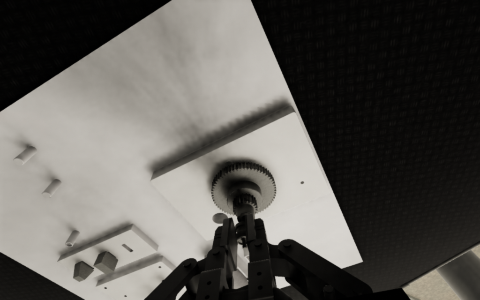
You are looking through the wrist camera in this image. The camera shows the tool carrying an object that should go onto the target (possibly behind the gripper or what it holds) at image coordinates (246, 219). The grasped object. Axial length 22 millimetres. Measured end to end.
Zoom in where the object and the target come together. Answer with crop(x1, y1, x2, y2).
crop(200, 170, 300, 270)
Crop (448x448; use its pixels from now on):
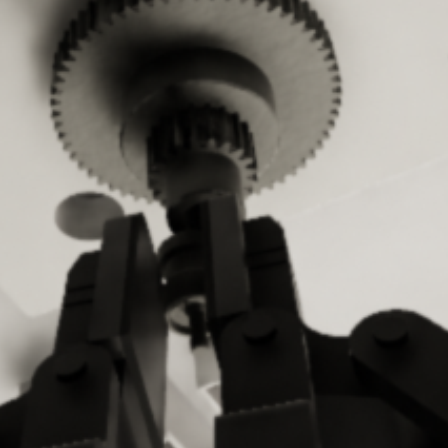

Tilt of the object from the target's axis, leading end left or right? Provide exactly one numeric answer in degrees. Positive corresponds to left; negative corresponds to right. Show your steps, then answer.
Leading end at (191, 252)
20 mm back along its center line: (199, 343)
If it were straight, that would be at (198, 341)
The difference has a component of 0.9 px right
At about 5.64 px/mm, that's 0.9 / 5.64 = 0.2 mm
Its tail end leans asin(0.2 / 20) = 1° that way, so its leading end points left
Answer: 1

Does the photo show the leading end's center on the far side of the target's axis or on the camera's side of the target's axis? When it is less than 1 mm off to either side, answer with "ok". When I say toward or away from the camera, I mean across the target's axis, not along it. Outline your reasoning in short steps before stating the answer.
Leading end at (191, 252), target at (206, 219)
Gap along the axis ≈ 2.7 mm
Pushed straight on, it lands at (190, 241)
Its miss has a component of 20.4 px away from the camera
Scale that way ≈ 3.55 px/mm
Offset = 20.4 / 3.55 = 5.7 mm
Answer: far side
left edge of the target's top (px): (166, 222)
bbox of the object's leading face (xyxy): [155, 228, 227, 274]
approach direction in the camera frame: [-0.05, -0.55, 0.84]
